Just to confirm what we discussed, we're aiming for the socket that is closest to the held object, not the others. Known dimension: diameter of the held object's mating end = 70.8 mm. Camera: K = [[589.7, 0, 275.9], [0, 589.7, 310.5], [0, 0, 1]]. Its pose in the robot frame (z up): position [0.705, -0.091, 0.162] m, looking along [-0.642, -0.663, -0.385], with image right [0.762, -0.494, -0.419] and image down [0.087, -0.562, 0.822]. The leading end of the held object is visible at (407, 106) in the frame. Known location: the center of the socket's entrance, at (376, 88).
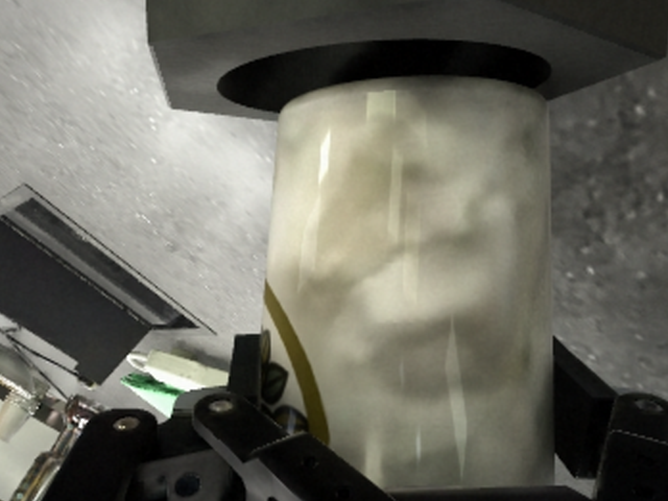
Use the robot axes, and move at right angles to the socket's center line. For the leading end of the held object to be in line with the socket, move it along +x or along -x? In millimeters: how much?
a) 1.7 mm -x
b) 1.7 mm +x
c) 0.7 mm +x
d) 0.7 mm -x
a

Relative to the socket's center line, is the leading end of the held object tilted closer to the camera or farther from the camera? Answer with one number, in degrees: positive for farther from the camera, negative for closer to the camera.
1

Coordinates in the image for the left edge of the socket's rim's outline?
(222, 96)

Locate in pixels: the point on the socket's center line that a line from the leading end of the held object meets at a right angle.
(376, 100)

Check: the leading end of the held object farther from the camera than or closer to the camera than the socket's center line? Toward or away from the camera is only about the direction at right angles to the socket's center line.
Farther

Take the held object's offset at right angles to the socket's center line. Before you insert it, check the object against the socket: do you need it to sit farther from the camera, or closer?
Closer

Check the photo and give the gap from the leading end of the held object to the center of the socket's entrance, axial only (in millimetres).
2.7 mm

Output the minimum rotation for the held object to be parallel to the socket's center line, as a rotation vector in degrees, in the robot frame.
[1, 0, 0]

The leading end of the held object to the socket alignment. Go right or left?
Left

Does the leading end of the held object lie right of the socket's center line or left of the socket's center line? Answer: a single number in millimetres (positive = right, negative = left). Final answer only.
7.6

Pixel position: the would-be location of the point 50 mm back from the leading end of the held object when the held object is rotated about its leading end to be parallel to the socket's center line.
(403, 301)

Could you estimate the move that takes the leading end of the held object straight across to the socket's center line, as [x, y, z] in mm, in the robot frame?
[-1.7, 9.3, 8.0]

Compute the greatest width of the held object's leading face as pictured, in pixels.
265 px

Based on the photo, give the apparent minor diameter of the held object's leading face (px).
56 px

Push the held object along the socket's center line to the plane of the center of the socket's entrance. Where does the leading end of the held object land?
(407, 95)
